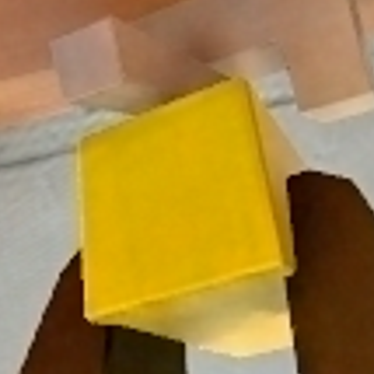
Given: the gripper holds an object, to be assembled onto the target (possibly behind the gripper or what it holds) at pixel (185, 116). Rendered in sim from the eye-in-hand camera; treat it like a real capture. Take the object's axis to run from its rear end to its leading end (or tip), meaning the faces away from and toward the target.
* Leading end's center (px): (227, 175)
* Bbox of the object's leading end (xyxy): [73, 70, 333, 236]
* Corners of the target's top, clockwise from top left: (61, 106), (128, 83), (255, 122), (215, 133)
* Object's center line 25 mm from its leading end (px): (250, 300)
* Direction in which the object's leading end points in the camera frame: [-0.15, -0.88, 0.45]
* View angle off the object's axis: 64 degrees
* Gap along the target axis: 13.5 mm
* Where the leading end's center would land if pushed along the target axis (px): (211, 109)

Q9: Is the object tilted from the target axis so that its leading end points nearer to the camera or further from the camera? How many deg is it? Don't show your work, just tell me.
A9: Further, 23 degrees

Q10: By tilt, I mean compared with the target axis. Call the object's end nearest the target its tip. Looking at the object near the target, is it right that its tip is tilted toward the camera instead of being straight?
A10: No

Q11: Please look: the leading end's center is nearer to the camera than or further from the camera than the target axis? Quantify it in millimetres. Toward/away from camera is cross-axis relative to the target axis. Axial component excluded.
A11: Hard to tell from this view: probably between 7.0 mm nearer and 9.0 mm further. A closer look or another angle would help.

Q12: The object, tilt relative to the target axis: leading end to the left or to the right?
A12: Right

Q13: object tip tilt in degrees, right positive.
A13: 4
